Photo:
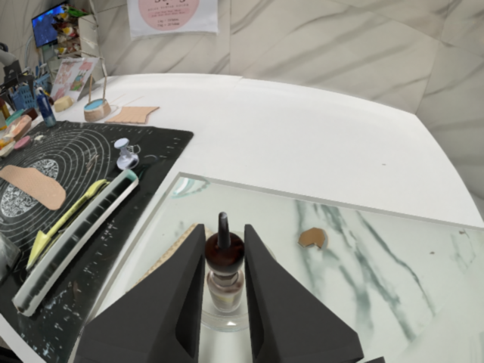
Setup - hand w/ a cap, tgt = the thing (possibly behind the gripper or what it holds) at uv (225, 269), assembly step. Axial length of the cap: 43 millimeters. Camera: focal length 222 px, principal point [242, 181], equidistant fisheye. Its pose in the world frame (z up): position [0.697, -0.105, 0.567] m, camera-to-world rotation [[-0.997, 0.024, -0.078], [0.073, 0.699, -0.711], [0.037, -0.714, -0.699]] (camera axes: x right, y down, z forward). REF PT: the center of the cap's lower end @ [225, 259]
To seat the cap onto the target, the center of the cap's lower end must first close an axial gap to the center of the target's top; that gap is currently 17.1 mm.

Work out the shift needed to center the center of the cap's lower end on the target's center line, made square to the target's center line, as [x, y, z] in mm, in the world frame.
[0.4, -1.5, 0.0]

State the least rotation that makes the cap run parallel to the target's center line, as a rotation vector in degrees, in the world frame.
[1, 0, 0]

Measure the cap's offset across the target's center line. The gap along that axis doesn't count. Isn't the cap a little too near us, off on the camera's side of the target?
Yes

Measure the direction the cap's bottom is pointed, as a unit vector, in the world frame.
[0.00, -0.02, -1.00]

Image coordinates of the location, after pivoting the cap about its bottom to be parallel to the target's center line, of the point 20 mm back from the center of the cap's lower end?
[223, 241]

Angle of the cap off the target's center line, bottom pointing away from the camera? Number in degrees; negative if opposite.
1

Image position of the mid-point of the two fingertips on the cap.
[224, 232]

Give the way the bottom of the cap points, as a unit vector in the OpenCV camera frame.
[-0.04, 0.70, 0.71]
